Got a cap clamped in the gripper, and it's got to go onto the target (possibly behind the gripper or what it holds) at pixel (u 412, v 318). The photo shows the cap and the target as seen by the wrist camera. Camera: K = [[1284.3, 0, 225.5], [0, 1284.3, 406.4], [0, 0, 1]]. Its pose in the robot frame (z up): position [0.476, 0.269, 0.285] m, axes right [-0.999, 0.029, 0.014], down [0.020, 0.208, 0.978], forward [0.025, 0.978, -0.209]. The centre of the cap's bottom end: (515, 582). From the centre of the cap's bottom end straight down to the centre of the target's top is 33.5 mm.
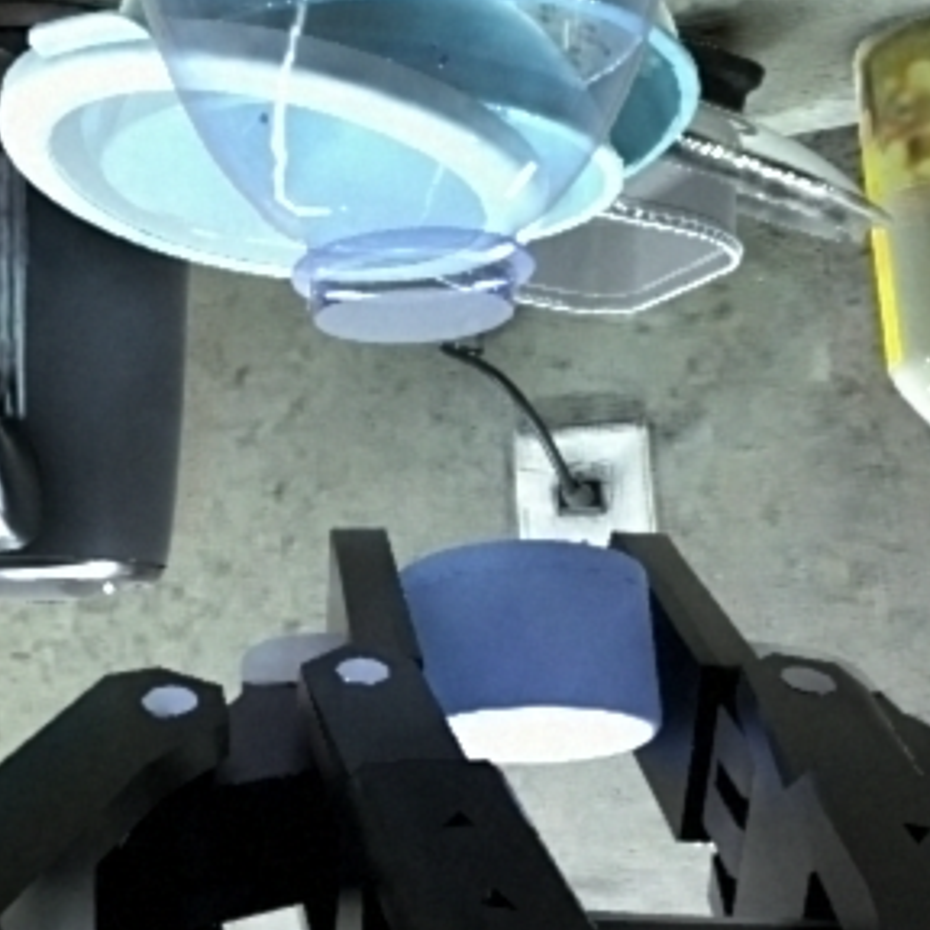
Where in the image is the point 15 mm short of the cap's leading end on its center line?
(526, 706)

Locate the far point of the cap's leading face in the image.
(514, 620)

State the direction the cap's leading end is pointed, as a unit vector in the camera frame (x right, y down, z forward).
[0.02, -0.89, 0.45]

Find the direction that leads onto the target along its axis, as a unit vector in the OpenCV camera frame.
[-0.01, -0.98, 0.21]

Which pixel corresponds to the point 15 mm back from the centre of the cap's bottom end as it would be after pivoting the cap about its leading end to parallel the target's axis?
(523, 710)

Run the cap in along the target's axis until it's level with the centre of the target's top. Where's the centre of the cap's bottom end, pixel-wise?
(499, 315)

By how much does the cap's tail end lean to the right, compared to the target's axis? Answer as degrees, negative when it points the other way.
+1

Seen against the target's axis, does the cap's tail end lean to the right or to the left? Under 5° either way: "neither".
neither

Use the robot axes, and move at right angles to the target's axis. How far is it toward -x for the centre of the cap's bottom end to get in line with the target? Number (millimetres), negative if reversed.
-11

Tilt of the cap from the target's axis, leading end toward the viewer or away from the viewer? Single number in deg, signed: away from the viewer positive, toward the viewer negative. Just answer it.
+15

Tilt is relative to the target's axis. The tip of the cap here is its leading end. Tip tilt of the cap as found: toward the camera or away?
As found, the tip is tilted 15° away from the camera.

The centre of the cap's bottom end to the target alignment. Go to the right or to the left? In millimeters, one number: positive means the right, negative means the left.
-11

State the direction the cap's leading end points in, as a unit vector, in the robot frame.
[-0.03, 0.25, -0.97]

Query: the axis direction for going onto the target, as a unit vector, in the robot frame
[0.00, 0.00, -1.00]

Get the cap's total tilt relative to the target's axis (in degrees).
15°
